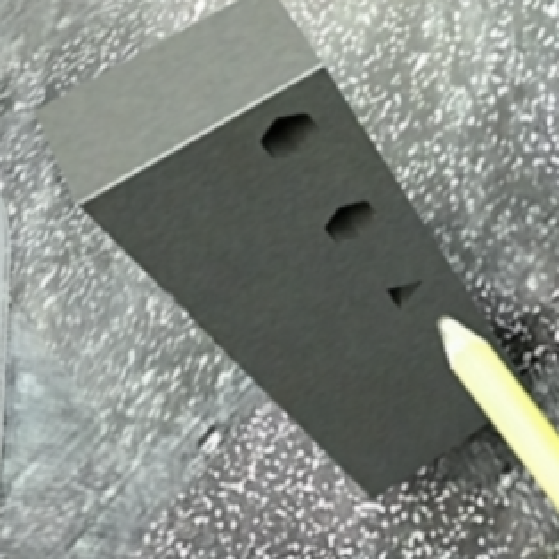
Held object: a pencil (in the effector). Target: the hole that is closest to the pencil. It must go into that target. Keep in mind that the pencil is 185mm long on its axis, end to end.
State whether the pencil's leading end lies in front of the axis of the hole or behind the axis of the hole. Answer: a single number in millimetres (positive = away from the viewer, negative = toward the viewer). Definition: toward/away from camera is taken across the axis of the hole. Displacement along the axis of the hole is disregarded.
+1.7

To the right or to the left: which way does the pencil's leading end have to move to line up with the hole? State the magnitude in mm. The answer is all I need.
4.3 mm left

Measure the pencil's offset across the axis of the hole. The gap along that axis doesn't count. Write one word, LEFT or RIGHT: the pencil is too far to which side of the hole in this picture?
RIGHT
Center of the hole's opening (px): (351, 221)
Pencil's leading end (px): (441, 319)
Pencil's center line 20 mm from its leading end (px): (498, 392)
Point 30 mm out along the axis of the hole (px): (418, 328)

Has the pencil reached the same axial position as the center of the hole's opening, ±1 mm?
No
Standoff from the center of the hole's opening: 29.7 mm
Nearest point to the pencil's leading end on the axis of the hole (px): (417, 327)
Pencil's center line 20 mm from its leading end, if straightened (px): (492, 397)
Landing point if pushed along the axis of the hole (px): (374, 214)
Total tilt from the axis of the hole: 4 deg
